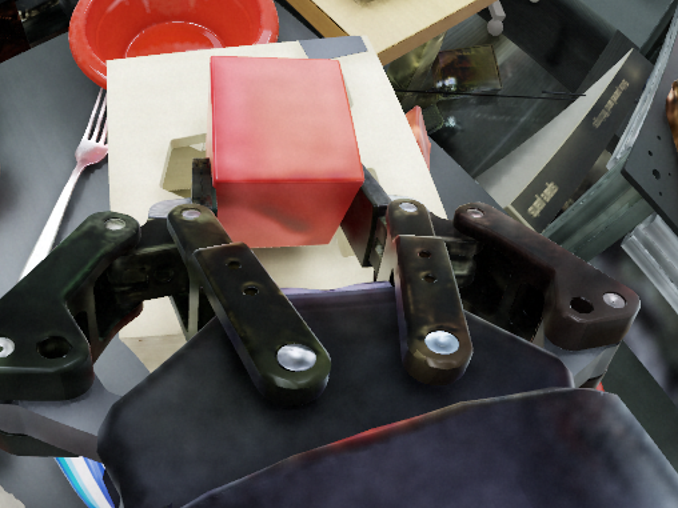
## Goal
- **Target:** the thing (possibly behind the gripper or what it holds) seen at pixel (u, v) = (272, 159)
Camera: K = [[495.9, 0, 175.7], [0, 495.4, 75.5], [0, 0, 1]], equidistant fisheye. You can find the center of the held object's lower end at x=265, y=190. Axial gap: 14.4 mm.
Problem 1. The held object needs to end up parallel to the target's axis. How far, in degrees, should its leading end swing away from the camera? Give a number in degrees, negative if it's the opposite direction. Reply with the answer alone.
-3

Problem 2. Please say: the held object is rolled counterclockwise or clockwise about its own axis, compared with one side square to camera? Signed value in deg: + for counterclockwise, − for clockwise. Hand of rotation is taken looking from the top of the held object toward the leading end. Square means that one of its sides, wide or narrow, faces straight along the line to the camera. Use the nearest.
16

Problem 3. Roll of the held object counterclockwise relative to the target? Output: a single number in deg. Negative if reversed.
-7

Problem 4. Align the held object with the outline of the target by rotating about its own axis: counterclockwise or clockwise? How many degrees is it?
counterclockwise, 7 degrees

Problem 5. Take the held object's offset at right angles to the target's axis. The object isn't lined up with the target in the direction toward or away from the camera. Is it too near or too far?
Too near
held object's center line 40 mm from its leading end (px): x=277, y=136
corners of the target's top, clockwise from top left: x=105, y=59, x=366, y=33, x=469, y=274, x=116, y=341
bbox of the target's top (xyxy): [105, 33, 469, 341]
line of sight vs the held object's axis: 26 degrees
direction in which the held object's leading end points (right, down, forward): [0.05, 0.62, 0.78]
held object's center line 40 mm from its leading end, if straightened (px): x=278, y=132
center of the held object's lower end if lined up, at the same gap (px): x=276, y=141
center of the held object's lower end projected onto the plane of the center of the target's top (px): x=261, y=207
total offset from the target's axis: 23.6 mm
